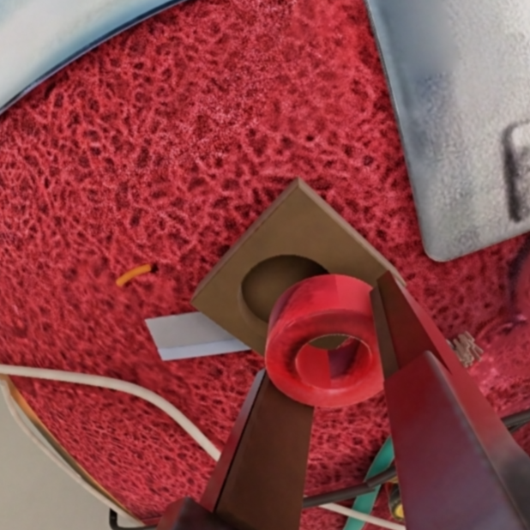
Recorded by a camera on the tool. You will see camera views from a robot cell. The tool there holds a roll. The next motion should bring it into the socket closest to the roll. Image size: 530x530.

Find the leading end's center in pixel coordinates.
(329, 325)
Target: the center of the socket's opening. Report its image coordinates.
(288, 301)
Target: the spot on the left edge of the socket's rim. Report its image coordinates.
(238, 305)
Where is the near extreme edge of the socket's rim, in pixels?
(283, 254)
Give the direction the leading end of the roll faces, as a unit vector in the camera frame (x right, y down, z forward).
[-0.11, -0.37, 0.92]
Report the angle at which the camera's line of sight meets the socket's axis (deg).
29 deg
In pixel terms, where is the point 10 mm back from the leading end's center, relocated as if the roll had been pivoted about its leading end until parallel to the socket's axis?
(334, 347)
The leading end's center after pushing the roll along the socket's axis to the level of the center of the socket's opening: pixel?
(322, 289)
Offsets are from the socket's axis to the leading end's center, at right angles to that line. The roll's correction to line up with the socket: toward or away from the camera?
Away
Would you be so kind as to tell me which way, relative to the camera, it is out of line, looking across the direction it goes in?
Toward the camera
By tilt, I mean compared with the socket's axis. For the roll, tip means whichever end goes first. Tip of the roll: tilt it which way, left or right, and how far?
3° to the left
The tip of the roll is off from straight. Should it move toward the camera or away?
away
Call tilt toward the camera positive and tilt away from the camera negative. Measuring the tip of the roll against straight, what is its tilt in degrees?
+4°
